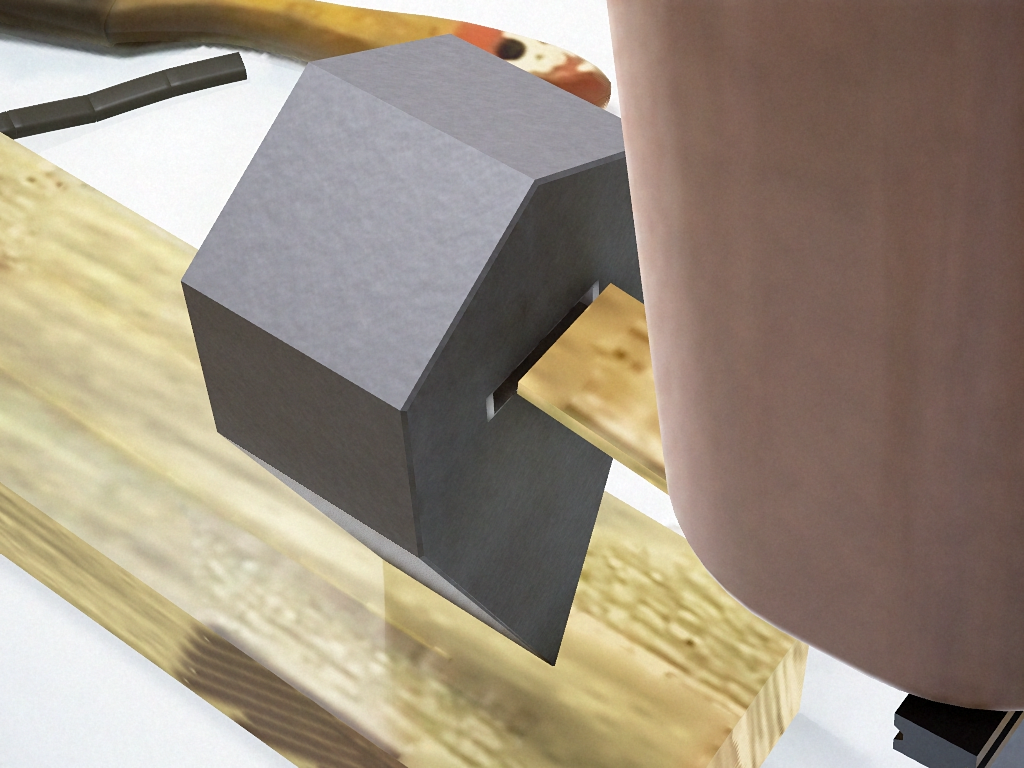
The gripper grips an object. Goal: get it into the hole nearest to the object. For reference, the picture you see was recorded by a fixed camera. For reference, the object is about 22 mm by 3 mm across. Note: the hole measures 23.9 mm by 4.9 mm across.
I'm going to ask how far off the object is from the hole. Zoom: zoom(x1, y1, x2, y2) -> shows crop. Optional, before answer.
zoom(410, 160, 740, 490)
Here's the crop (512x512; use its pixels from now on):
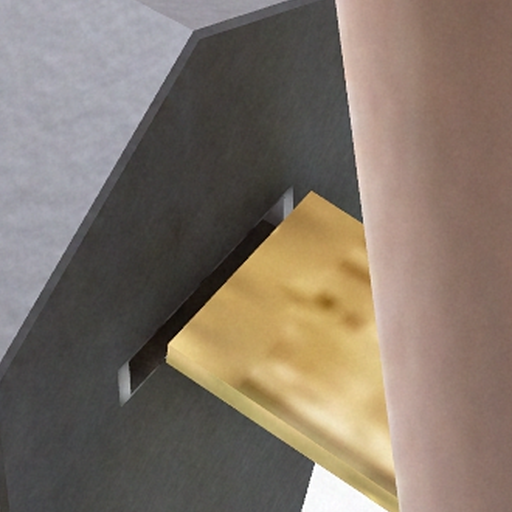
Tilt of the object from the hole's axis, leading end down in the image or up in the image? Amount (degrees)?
4° up
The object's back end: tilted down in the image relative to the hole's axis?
Yes
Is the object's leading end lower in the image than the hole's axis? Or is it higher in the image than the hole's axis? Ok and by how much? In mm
2.9 mm higher
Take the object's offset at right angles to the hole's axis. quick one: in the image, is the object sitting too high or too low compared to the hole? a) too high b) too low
a
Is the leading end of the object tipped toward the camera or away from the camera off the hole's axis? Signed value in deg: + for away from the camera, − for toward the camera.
-6
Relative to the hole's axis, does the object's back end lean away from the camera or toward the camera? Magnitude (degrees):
6° away
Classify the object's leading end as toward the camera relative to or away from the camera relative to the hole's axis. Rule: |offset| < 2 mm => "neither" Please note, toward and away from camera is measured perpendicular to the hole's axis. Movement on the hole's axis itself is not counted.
neither
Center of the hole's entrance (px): (208, 294)
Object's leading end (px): (239, 275)
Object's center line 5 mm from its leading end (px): (283, 304)
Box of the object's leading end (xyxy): [166, 190, 311, 362]
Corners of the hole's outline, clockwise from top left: (283, 196), (283, 230), (130, 394), (128, 361)
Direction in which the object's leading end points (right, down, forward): [-0.79, -0.53, 0.29]
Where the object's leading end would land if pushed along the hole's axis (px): (220, 264)
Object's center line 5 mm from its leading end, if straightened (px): (284, 299)
